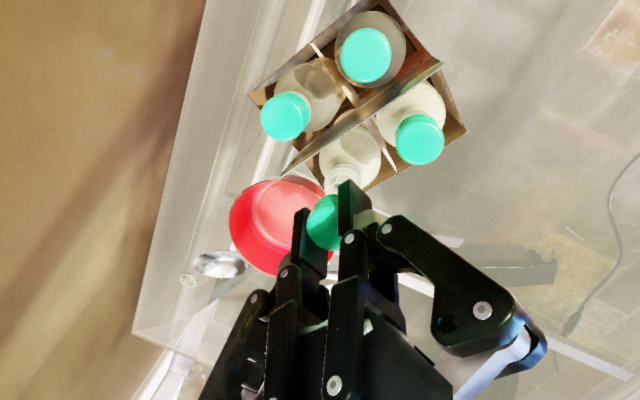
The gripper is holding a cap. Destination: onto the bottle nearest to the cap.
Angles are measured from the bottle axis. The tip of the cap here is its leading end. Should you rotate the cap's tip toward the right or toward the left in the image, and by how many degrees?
Toward the left, 4°

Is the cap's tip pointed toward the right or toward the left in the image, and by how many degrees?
Toward the right, 4°

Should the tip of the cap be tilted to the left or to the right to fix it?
The tip should be tilted to the left.
